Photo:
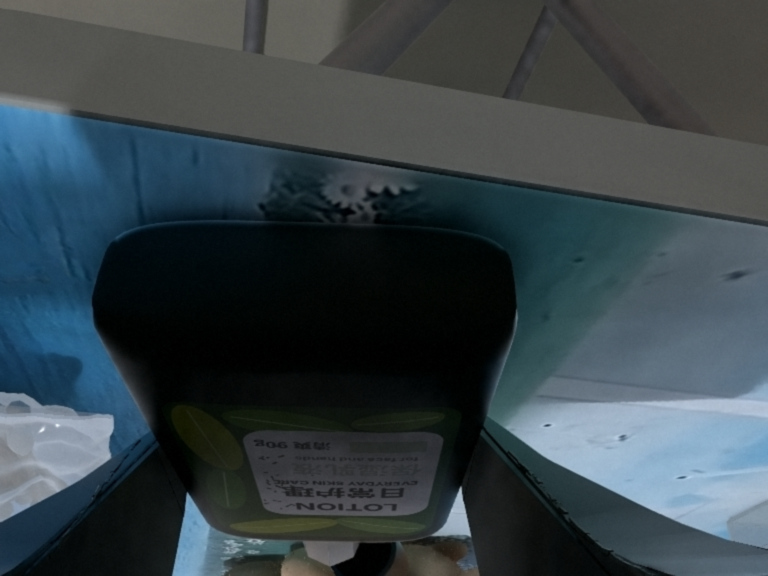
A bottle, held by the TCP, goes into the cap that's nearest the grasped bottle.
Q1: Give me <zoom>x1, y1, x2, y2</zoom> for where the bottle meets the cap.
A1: <zoom>190, 326, 440, 576</zoom>
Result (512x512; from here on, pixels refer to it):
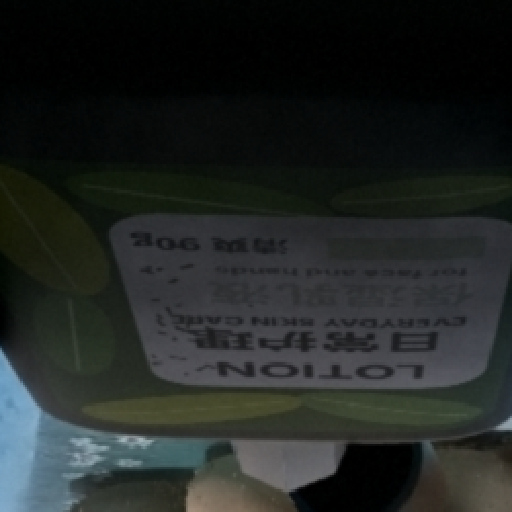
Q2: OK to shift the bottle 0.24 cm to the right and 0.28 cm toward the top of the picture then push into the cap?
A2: Not yet. Swing the bottle's rear end 12° to the left, pivoting on its leading end. Then make that move, and slide it straight in.
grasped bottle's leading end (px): (290, 425)
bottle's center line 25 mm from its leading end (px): (284, 360)
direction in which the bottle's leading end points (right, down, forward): [-0.03, 0.58, 0.81]
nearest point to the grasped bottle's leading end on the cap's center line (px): (308, 402)
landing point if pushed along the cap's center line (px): (334, 476)
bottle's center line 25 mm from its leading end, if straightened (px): (239, 367)
